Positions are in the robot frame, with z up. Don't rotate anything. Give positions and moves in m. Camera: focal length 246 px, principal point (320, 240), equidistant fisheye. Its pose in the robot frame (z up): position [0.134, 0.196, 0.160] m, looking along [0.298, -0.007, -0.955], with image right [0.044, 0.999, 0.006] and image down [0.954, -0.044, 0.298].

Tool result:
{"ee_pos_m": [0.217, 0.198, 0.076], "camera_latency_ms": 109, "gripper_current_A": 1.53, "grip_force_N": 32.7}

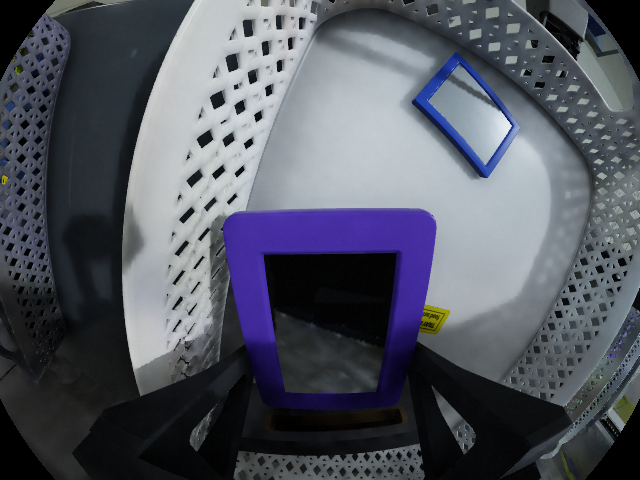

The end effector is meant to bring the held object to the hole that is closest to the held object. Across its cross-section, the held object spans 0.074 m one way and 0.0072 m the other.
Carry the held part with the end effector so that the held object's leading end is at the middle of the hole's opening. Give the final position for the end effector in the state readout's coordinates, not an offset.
[0.234, 0.201, 0.078]
